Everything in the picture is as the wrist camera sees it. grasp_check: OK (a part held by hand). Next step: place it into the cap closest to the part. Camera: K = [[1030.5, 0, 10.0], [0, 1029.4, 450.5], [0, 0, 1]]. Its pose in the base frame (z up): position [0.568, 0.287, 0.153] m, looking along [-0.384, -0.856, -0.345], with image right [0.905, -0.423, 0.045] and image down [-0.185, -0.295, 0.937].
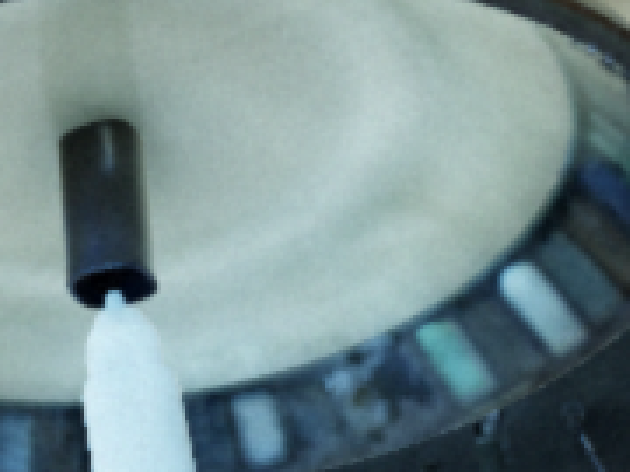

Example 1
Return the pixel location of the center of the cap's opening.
(112, 287)

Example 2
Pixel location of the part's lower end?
(114, 294)

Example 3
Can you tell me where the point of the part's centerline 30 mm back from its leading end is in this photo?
(134, 414)

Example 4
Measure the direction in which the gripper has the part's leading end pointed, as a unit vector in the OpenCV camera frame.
[-0.07, -0.84, 0.54]

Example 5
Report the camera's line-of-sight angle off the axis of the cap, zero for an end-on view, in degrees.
61 degrees

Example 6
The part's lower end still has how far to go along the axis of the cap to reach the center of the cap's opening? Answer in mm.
3 mm

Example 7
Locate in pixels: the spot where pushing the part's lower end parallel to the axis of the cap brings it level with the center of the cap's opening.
(113, 283)

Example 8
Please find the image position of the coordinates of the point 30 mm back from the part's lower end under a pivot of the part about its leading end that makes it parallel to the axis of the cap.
(126, 430)

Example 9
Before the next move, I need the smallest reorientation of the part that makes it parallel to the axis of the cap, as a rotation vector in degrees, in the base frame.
[11, -7, 0]

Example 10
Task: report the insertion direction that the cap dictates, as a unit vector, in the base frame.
[0.00, 0.00, -1.00]

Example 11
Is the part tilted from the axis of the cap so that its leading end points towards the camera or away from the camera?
away

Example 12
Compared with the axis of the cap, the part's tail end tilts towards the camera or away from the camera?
towards

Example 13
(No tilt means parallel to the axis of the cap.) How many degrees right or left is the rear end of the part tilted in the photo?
3° right.

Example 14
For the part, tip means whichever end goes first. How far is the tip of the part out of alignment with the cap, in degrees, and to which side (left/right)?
3 degrees, left

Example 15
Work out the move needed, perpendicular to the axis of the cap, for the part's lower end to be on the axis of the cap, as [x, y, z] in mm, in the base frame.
[-0.6, -1.5, 0.0]

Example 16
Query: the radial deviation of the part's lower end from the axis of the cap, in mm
2 mm

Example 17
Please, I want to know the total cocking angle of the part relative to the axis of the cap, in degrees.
13 degrees
